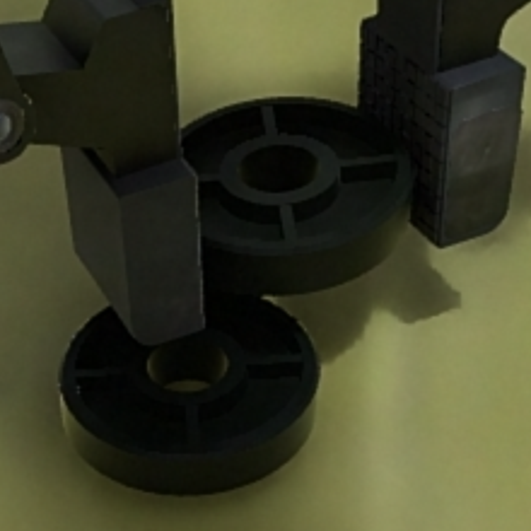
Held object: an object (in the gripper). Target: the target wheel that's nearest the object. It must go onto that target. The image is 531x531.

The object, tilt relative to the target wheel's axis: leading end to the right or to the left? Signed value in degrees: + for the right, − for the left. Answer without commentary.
1

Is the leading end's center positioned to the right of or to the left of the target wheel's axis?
right

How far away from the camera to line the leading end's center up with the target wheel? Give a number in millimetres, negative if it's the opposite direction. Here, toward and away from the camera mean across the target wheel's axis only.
-16.6

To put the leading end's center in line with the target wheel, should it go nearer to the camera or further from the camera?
nearer

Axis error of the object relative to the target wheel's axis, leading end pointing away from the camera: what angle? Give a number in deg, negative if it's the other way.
1

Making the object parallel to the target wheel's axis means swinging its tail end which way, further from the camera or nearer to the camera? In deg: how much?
further, 1°

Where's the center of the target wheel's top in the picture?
(187, 364)

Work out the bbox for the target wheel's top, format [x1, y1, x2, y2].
[57, 280, 321, 457]

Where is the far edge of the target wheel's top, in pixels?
(191, 280)

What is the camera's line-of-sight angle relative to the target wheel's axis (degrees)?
48°

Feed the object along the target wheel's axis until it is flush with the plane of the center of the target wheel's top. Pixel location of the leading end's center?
(274, 260)
